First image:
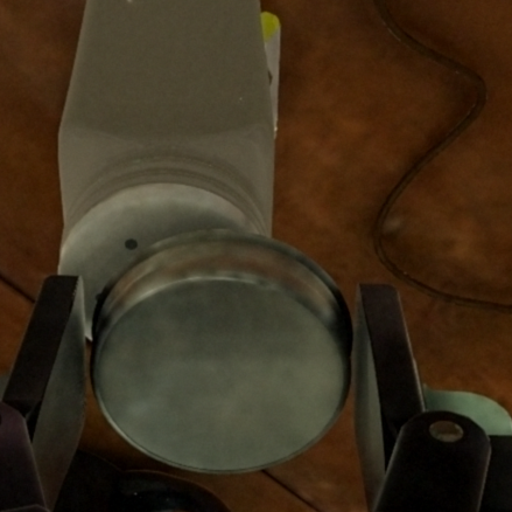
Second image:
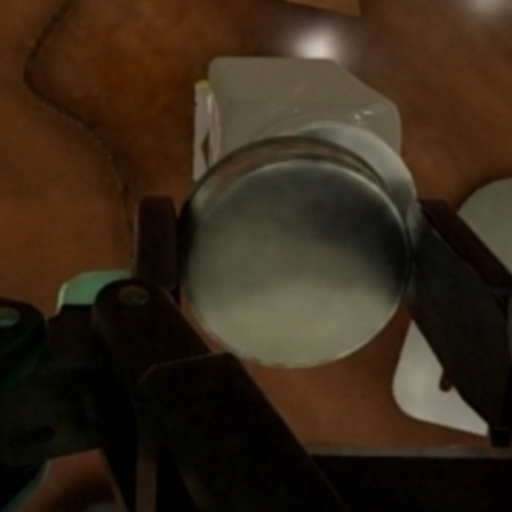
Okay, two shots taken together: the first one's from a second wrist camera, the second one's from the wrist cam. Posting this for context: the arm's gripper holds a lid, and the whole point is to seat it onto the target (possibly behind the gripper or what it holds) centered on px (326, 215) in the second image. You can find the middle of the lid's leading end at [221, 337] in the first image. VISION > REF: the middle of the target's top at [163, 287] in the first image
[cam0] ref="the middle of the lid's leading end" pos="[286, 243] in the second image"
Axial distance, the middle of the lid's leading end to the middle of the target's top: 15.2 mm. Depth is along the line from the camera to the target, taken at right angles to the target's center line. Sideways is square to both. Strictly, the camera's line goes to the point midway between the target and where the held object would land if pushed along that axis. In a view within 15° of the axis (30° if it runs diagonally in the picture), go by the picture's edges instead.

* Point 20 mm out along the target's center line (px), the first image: [158, 361]
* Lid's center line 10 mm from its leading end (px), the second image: [295, 264]
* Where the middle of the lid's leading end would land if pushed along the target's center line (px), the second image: [275, 219]
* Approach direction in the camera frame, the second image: [0.04, -0.23, 0.97]
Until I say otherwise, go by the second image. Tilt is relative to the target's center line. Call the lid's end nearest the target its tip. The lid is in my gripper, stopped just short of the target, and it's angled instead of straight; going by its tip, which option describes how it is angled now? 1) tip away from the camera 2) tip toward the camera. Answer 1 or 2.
2
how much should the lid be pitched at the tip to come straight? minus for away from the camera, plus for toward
-3°
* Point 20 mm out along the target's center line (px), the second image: [346, 247]
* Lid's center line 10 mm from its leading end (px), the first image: [220, 375]
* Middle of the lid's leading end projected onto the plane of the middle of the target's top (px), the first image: [221, 282]
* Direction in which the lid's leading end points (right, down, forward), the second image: [0.01, -0.27, 0.96]
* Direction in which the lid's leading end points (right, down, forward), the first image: [0.04, -0.52, 0.85]
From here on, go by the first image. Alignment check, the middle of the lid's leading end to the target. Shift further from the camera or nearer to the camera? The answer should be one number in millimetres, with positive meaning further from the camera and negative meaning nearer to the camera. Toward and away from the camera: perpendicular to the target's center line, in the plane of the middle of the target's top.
1.5
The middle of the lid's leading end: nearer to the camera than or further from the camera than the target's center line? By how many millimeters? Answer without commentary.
1.5 mm nearer
